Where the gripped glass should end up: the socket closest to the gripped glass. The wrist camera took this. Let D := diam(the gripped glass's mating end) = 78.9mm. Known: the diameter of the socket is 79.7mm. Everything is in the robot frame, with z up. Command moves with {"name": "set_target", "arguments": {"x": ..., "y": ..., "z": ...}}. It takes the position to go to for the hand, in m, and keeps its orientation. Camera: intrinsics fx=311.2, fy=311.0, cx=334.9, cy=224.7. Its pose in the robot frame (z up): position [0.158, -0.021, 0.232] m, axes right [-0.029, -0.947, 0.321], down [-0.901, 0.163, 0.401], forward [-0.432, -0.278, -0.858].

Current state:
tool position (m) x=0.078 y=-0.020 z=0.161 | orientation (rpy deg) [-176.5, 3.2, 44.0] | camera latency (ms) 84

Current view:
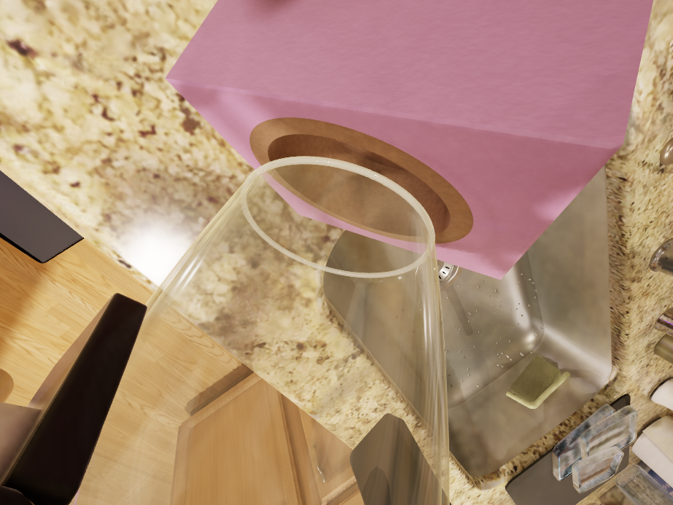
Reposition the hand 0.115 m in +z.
{"name": "set_target", "arguments": {"x": 0.078, "y": -0.020, "z": 0.276}}
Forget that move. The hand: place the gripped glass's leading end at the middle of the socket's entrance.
{"name": "set_target", "arguments": {"x": 0.081, "y": -0.036, "z": 0.140}}
